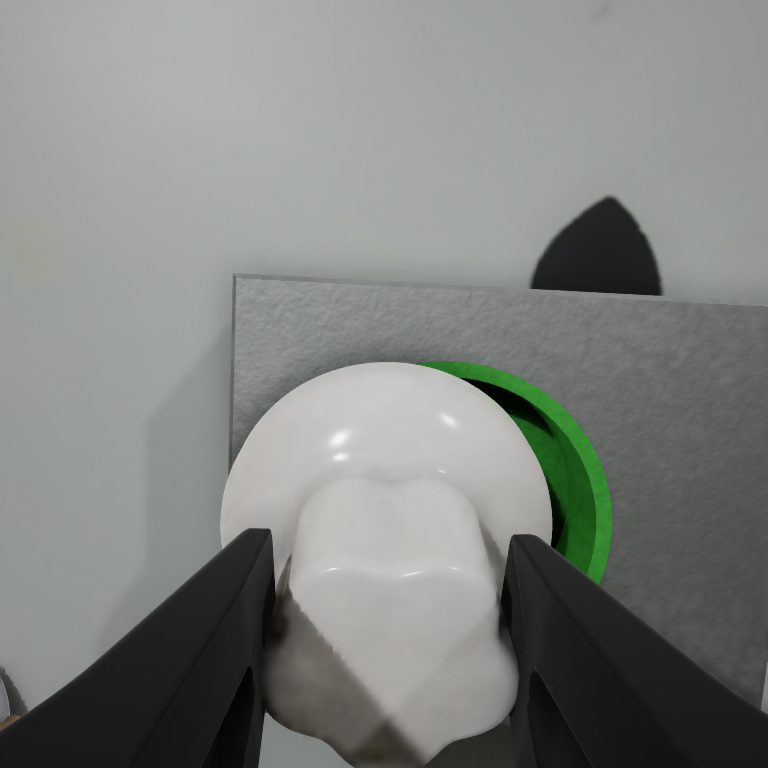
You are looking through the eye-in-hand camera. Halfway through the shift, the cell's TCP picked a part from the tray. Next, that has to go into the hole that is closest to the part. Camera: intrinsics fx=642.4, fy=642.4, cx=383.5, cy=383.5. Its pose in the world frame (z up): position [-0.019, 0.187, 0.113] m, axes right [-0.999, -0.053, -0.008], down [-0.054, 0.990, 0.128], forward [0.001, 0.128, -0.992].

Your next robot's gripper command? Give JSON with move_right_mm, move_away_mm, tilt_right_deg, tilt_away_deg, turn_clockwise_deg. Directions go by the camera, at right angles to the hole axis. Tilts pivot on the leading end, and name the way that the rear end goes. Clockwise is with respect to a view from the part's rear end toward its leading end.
{"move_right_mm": 9.0, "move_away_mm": 5.7, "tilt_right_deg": 0, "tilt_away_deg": -10, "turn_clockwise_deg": 0}
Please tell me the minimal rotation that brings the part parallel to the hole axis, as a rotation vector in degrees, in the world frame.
[10, 1, 0]
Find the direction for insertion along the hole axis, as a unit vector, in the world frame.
[0.00, 0.00, -1.00]
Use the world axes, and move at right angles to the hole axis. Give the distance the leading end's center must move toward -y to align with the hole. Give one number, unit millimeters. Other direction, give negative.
-4.1
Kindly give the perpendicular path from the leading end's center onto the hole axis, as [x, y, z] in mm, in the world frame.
[-9.8, 4.1, 0.0]
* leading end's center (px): (386, 511)
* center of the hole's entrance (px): (443, 528)
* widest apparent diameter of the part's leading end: 311 px
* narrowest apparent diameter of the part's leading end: 278 px
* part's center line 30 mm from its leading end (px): (388, 635)
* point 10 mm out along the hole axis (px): (448, 551)
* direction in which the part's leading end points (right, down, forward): [-0.01, -0.29, 0.96]
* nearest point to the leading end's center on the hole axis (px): (445, 539)
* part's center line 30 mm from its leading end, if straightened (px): (384, 596)
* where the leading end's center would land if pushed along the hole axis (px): (386, 501)
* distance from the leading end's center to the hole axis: 10.7 mm
